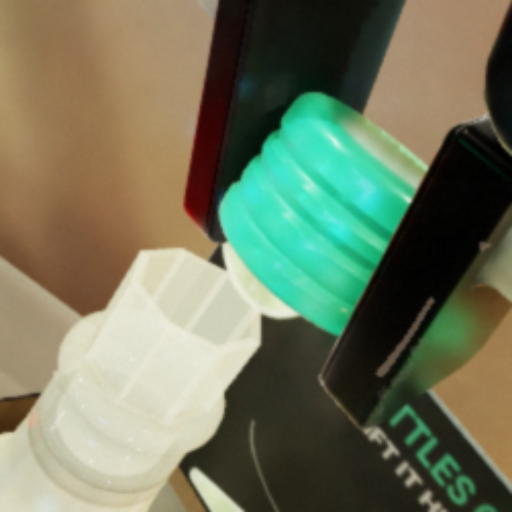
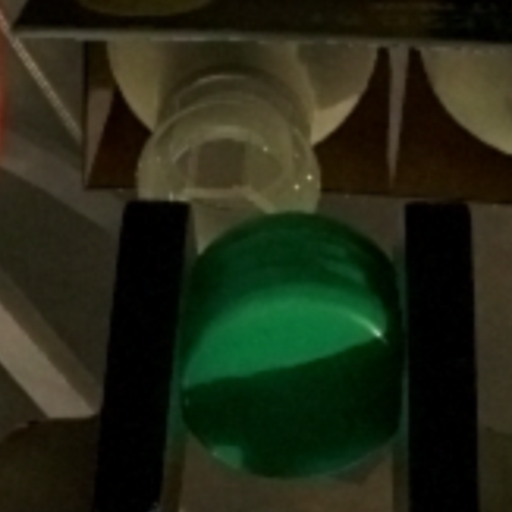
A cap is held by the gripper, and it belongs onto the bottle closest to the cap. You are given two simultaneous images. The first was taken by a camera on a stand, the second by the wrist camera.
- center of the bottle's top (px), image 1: (200, 297)
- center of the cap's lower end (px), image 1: (303, 269)
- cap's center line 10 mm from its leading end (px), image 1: (354, 206)
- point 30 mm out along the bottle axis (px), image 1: (325, 112)
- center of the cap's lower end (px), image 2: (293, 305)
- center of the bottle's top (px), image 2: (222, 251)
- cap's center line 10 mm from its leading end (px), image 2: (293, 353)
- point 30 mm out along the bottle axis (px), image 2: (209, 410)
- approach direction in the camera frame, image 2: [-0.01, -0.55, 0.84]
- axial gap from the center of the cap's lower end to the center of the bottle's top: 13.6 mm
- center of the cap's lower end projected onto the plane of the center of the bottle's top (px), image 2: (293, 240)
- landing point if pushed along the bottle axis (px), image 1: (246, 345)

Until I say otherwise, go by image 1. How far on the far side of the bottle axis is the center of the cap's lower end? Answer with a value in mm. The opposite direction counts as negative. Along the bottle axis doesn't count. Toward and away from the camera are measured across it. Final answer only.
-2.9

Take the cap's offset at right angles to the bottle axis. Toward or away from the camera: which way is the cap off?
Toward the camera

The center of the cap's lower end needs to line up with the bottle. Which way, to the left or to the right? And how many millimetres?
8.6 mm left

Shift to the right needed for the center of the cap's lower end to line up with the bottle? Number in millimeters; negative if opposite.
-8.6

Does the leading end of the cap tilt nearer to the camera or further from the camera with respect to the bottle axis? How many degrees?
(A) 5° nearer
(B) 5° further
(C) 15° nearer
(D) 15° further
A

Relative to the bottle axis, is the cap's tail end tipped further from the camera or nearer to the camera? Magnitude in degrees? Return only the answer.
5° further

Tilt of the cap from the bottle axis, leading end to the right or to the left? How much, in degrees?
3° left

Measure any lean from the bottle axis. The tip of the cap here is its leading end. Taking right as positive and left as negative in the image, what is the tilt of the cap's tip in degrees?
-3°

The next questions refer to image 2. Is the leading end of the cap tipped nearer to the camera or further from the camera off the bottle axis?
further

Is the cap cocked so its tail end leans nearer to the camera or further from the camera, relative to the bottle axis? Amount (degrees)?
5° nearer
